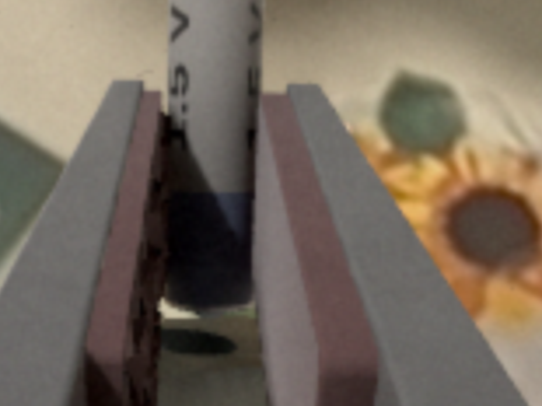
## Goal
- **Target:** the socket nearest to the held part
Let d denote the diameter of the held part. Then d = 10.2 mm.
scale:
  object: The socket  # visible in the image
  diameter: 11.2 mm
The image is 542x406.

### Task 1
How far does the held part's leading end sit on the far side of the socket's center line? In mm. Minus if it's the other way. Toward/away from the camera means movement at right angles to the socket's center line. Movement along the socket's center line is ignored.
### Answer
-0.1
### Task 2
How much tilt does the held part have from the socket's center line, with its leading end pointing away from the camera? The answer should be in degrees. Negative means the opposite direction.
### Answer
-1
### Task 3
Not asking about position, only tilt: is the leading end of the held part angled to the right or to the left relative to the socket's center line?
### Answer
Right
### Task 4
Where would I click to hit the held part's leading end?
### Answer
(209, 315)
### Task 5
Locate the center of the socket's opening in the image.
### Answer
(188, 341)
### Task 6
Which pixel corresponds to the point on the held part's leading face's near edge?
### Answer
(208, 324)
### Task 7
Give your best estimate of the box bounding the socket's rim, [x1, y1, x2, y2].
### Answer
[139, 328, 237, 355]
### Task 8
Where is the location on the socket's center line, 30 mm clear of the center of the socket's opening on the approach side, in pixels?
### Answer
(219, 72)
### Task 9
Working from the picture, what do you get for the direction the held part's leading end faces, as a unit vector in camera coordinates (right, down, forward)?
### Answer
[-0.01, 0.98, 0.19]
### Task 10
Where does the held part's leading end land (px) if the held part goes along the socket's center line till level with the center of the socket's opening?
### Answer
(205, 343)
